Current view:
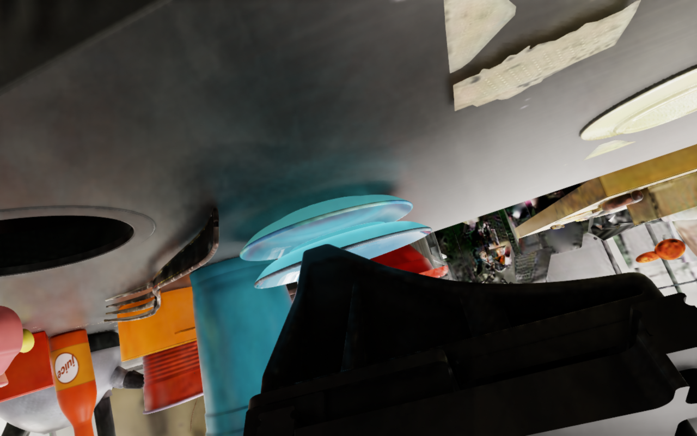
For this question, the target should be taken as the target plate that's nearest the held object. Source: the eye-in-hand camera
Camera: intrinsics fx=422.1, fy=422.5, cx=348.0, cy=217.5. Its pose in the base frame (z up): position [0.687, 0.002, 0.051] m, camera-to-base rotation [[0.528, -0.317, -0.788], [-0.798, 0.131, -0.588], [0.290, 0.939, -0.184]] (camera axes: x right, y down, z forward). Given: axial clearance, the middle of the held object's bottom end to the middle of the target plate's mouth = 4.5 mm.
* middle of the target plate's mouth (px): (328, 234)
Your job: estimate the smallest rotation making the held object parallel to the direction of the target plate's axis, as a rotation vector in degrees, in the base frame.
[-1, 0, 0]
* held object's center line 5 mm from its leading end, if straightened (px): (340, 247)
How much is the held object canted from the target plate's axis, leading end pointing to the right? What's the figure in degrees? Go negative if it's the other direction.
-0.9
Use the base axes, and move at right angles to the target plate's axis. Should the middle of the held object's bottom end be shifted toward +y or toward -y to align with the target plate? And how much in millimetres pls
0.8 mm +y
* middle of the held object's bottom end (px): (337, 238)
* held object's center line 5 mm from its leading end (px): (340, 247)
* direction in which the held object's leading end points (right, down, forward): [-0.30, -0.94, 0.18]
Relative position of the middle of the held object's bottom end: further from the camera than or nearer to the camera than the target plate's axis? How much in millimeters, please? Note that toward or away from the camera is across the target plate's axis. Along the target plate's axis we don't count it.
Unclear from this view: probably between 13.0 mm nearer and 1.0 mm further. I'd look again from closer, or from another side.
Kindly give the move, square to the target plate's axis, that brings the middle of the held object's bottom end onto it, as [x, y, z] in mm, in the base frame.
[-6.4, 0.8, 0.0]
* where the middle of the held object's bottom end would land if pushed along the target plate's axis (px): (335, 230)
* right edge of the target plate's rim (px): (408, 210)
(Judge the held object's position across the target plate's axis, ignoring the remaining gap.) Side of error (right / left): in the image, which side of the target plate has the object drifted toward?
Right
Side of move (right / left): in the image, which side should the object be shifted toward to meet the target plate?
Left
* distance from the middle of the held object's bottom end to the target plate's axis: 6.5 mm
